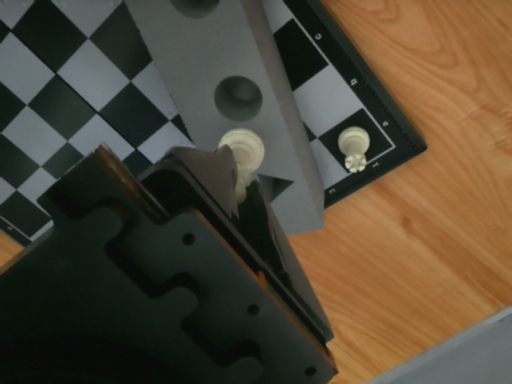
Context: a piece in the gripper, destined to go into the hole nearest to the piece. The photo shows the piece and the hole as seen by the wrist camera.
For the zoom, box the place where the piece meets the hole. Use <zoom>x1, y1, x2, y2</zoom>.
<zoom>180, 30, 350, 200</zoom>
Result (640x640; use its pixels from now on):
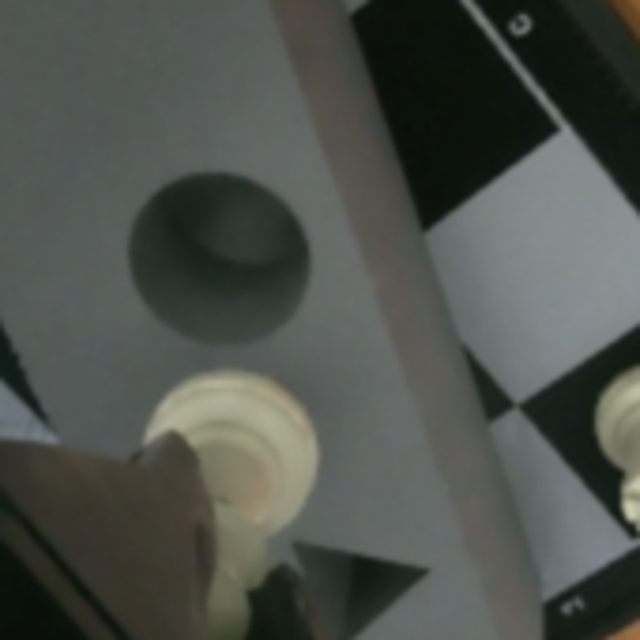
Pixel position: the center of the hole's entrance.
[219, 261]
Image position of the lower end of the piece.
[232, 448]
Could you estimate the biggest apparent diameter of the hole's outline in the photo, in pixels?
186
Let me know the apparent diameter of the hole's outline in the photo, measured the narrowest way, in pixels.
169
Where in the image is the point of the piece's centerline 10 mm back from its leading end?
[221, 486]
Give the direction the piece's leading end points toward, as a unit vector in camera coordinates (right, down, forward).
[0.10, -0.50, 0.86]
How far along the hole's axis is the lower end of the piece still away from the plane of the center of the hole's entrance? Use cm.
3.04 cm
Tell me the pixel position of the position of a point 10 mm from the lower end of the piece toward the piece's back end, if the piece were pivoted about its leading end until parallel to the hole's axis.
[219, 492]
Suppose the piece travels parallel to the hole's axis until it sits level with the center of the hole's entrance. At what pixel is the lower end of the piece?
[268, 333]
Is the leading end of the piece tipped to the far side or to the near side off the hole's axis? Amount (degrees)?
5 degrees to the far side
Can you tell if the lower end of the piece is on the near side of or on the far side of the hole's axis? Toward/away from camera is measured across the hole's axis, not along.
far side
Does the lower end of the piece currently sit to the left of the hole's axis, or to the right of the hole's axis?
right
